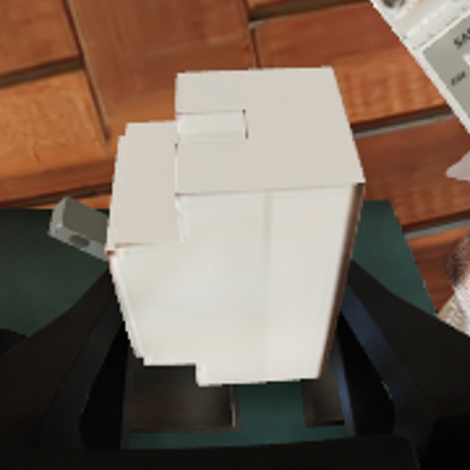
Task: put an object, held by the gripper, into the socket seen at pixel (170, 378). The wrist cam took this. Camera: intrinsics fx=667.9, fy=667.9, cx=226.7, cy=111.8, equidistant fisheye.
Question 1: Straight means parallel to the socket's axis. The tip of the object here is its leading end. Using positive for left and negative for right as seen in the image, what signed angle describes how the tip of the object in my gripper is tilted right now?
-2°
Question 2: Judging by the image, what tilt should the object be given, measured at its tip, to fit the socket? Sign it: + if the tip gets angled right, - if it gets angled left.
-2°
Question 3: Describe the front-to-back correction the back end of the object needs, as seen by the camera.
Leaning away from the camera
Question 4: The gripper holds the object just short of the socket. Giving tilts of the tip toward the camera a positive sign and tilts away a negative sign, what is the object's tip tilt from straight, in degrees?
-16°
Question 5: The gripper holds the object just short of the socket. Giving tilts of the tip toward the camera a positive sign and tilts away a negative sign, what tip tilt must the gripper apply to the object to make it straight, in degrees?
+16°
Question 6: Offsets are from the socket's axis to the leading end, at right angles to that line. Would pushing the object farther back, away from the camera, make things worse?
Yes
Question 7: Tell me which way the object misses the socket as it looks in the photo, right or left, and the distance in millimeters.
Right, 24.3 millimeters
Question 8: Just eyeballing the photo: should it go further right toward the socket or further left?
It should go further left.
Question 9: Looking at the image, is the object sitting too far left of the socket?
No
